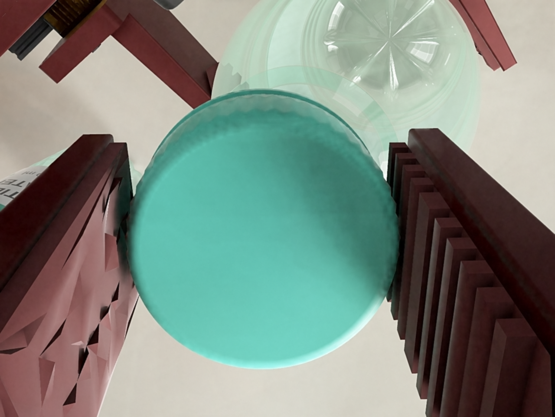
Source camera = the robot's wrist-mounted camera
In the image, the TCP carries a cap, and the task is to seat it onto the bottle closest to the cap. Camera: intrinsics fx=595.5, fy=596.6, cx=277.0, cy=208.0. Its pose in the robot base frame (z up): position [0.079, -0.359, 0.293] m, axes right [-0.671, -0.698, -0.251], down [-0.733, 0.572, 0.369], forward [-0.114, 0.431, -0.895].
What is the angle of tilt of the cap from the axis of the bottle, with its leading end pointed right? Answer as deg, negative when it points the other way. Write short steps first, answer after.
Leading end at (262, 207)
10 mm back along its center line: (263, 231)
If it were straight, that would be at (241, 236)
The difference has a component of 21.6 px right
At about 7.65 px/mm, that's 21.6 / 7.65 = 2.8 mm
Its rear end leans asin(2.8 / 10) = 16° that way, so its leading end points left
Final answer: -16
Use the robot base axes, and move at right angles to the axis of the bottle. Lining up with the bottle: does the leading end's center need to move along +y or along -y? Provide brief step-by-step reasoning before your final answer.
Move right ≈ 1.7 mm, along [-0.69, -0.72, 0.00]
Move down in the image ≈ -0.5 mm, along [-0.72, 0.69, 0.00]
y: 1.7 × -0.72 + -0.5 × 0.69 = -1.6 mm
Final answer: -y
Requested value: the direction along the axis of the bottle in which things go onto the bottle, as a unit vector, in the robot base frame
[0.00, 0.00, -1.00]
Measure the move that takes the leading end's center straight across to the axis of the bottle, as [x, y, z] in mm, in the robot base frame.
[-0.8, -1.5, 0.0]
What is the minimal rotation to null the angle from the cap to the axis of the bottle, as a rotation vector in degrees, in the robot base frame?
[-15, 8, 0]
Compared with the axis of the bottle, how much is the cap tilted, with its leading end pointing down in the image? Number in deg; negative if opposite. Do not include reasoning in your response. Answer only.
5
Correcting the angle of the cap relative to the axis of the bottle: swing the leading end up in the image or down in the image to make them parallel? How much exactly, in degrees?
Up, 5°
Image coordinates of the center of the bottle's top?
(297, 171)
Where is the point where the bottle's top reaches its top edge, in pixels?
(299, 66)
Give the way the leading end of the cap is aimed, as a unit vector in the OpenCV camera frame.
[-0.03, -0.30, 0.95]
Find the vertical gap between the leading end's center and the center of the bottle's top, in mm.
15.2 mm
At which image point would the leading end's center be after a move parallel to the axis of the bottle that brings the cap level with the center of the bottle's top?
(287, 173)
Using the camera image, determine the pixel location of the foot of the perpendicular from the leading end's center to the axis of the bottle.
(274, 205)
